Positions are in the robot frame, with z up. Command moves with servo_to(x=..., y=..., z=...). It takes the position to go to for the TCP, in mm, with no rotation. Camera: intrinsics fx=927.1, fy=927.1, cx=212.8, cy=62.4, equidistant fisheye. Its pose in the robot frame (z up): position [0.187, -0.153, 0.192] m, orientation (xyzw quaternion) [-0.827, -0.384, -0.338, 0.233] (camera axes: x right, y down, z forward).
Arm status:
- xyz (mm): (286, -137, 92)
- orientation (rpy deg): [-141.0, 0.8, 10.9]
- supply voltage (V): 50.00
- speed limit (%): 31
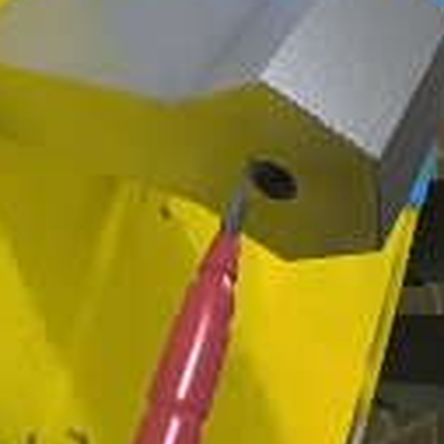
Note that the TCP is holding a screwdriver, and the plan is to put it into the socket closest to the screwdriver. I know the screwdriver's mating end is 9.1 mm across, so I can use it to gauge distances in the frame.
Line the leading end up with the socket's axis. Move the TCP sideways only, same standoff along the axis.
servo_to(x=295, y=-137, z=90)

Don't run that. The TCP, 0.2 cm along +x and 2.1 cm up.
servo_to(x=288, y=-137, z=113)
